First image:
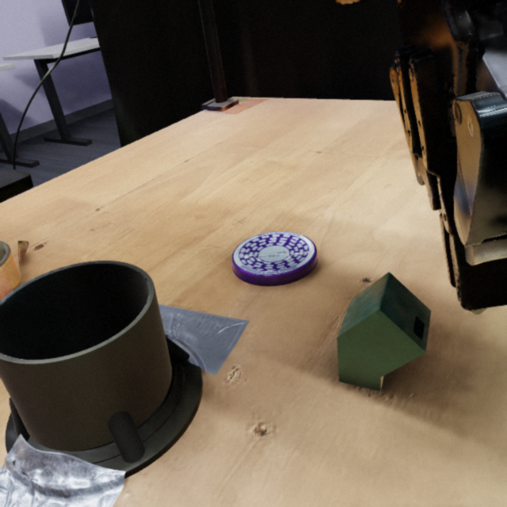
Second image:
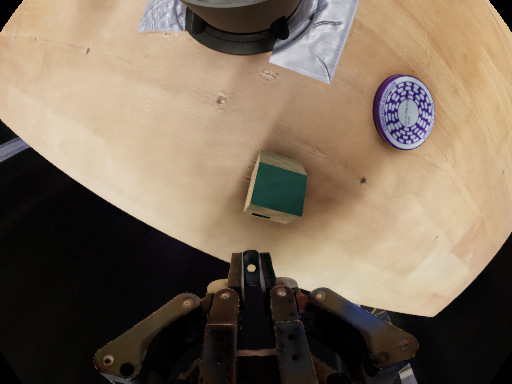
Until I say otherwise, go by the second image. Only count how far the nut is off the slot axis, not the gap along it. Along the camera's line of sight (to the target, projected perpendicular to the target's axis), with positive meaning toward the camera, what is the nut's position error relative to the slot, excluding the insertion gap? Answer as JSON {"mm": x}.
{"mm": -2}
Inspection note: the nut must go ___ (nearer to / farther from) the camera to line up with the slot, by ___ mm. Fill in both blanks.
Nearer to, 2 mm
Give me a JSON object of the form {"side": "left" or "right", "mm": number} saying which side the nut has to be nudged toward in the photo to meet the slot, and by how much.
{"side": "right", "mm": 2}
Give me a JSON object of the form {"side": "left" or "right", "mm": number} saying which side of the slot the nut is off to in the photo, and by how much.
{"side": "left", "mm": 2}
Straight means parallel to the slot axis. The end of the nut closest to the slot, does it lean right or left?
It leans left.
